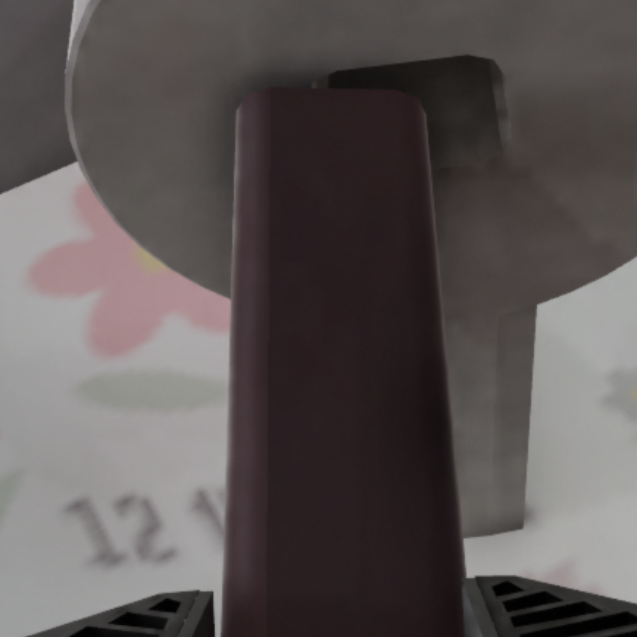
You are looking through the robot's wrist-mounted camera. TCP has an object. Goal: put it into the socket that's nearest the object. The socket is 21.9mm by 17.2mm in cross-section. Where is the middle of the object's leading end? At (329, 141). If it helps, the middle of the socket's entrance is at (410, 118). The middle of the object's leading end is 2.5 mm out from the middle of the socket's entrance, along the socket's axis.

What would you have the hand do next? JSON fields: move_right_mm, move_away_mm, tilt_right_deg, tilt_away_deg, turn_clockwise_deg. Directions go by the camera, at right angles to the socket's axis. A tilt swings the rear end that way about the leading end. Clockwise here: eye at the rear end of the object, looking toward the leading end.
{"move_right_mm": 9.1, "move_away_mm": -0.1, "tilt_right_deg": 1, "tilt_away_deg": 1, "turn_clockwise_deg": -11}
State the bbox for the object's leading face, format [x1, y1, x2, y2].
[235, 87, 425, 191]
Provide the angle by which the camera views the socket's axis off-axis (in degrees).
45 degrees
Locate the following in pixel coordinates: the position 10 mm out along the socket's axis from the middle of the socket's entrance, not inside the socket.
(416, 184)
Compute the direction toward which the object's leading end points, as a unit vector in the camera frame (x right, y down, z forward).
[-0.02, -0.69, 0.72]
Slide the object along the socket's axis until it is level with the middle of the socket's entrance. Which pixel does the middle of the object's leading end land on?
(328, 124)
